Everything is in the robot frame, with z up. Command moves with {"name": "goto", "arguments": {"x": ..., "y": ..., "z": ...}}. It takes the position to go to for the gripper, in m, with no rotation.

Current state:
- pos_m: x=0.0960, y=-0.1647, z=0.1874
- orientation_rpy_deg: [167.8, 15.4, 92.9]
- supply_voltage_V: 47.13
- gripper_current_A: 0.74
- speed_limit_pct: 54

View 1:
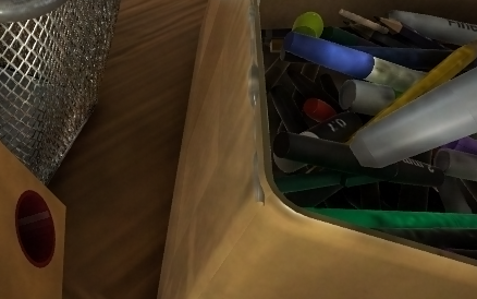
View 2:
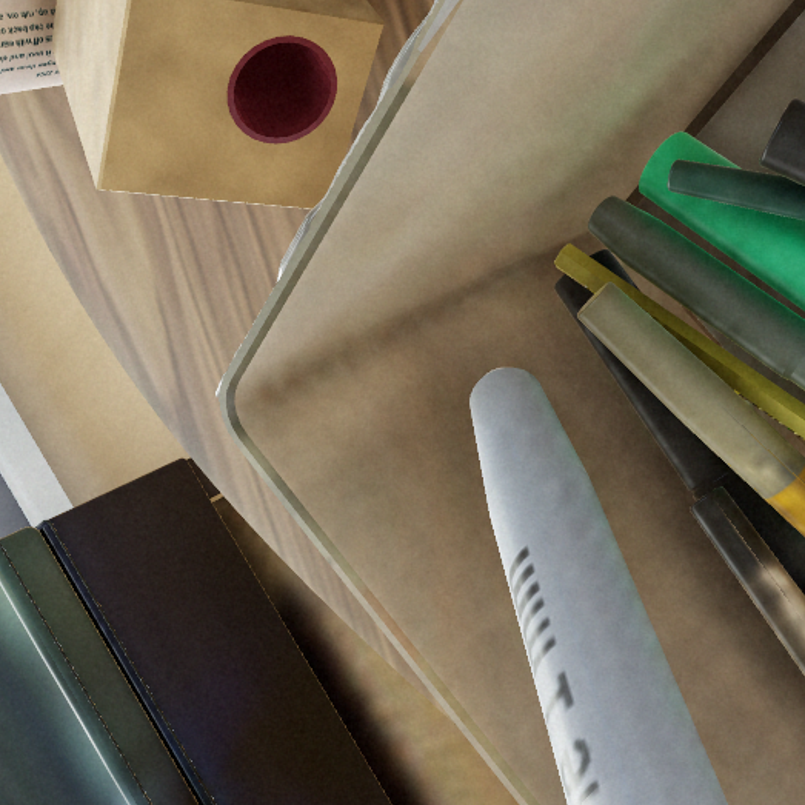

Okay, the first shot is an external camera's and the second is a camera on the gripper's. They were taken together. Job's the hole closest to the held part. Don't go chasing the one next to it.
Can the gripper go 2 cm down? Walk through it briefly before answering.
Now at x=0.0960, y=-0.1647, z=0.1874
Move by x=0.0000, y=0.0000, z=-0.0200
x: 0.0960 + 0.0000 = 0.0960
y: -0.1647 + 0.0000 = -0.1647
z: 0.1874 - 0.0200 = 0.1674
Answer: {"name": "goto", "arguments": {"x": 0.0960, "y": -0.1647, "z": 0.1674}}
